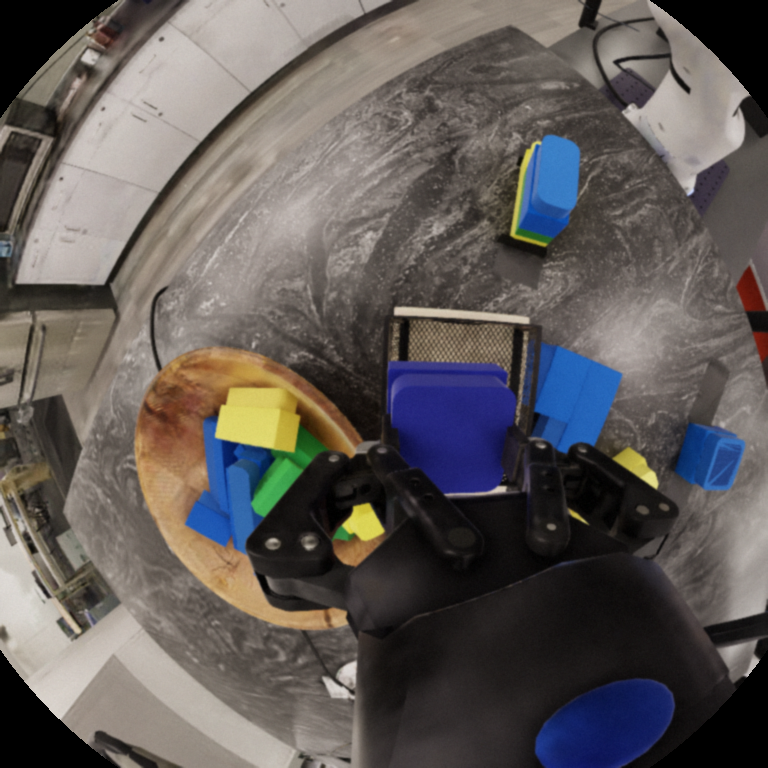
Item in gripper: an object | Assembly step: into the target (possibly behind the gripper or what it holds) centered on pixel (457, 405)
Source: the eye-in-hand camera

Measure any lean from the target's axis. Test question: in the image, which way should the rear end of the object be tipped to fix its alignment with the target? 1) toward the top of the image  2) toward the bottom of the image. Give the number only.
1
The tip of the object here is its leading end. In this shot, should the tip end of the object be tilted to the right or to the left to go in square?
It should be tilted to the right.
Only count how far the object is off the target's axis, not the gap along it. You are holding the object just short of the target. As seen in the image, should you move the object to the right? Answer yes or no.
Yes
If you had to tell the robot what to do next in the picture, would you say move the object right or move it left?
I'd say move it right.
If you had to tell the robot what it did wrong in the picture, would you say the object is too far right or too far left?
I'd say it's too far left.
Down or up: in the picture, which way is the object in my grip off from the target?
down
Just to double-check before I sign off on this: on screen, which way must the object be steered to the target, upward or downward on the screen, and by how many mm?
Upward, 2.8 mm
